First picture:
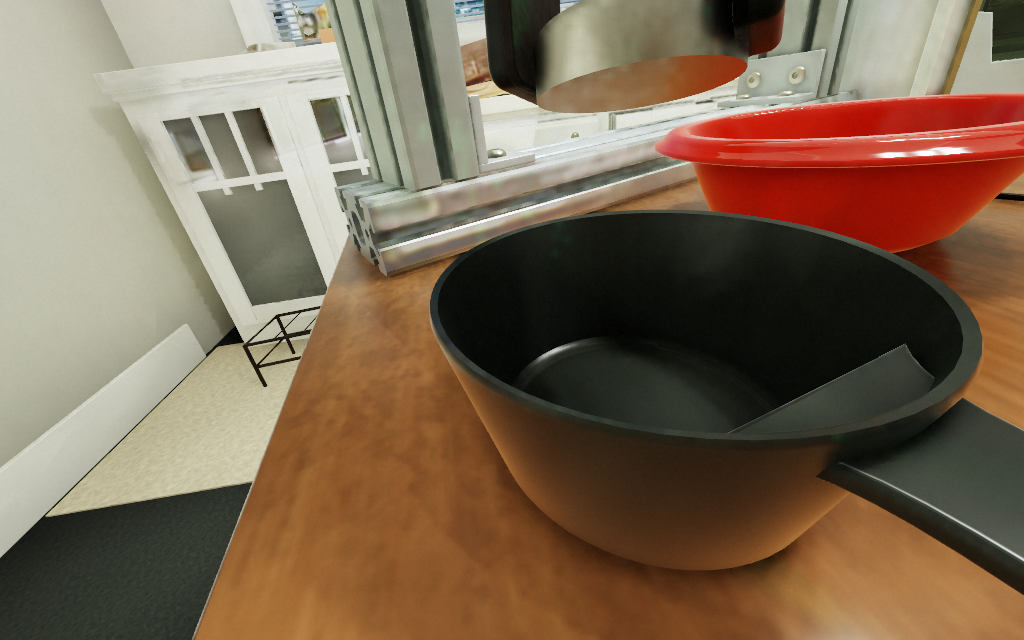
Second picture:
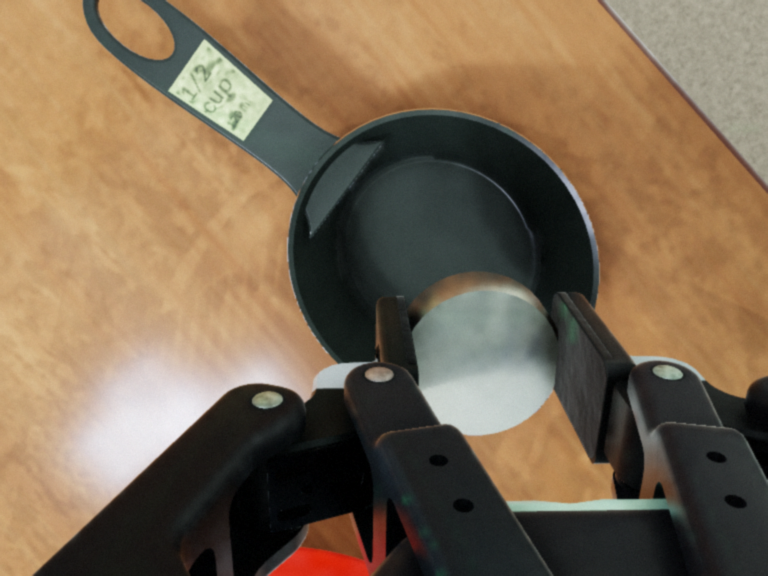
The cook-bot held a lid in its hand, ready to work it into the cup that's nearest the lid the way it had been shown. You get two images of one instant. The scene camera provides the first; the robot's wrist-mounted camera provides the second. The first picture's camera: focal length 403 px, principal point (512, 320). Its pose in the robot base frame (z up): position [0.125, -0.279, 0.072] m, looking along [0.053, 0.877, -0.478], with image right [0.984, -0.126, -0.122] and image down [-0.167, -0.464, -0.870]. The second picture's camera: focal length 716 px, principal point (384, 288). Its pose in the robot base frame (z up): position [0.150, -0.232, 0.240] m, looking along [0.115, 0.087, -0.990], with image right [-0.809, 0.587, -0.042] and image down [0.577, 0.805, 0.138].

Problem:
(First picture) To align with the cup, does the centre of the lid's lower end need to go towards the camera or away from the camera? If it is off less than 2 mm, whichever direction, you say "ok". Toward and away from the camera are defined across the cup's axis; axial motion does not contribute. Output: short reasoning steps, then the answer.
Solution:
Leading end at (634, 90), cup at (642, 270)
Gap along the axis ≈ 30.2 mm
Pushed straight in, it lands at (631, 240)
Its miss has a component of 29.8 px away from the camera
Scale that way ≈ 1.7 px/mm
Offset = 29.8 / 1.7 = 17.5 mm
So: Towards
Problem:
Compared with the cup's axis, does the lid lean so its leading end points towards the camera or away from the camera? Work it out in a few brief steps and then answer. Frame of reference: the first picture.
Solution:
If it were straight, the lid would be seen about 89° from end-on
It's seen about 101° from end-on
Its back end leans 101 - 89 = 12° away from the camera, so its leading end points towards the camera
So: Towards
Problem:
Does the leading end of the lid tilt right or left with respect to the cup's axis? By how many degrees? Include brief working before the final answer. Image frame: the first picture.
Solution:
Leading end at (634, 90)
10 mm back along its center line: (633, 30)
If it were straight, that would be at (635, 27)
The difference has a component of 1.9 px left
At about 5.75 px/mm, that's 1.9 / 5.75 = 0.3 mm
Its back end leans asin(0.3 / 10) = 2° that way, so its leading end points right
So: Right, 2°
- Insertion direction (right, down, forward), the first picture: [0.12, 0.87, 0.48]
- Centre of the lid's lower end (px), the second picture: (473, 346)
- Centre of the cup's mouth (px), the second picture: (442, 264)
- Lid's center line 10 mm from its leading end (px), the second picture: (480, 364)
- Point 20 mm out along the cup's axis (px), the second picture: (446, 273)
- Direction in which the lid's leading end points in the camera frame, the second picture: [-0.04, -0.33, 0.94]
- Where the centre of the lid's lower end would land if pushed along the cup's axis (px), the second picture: (464, 323)
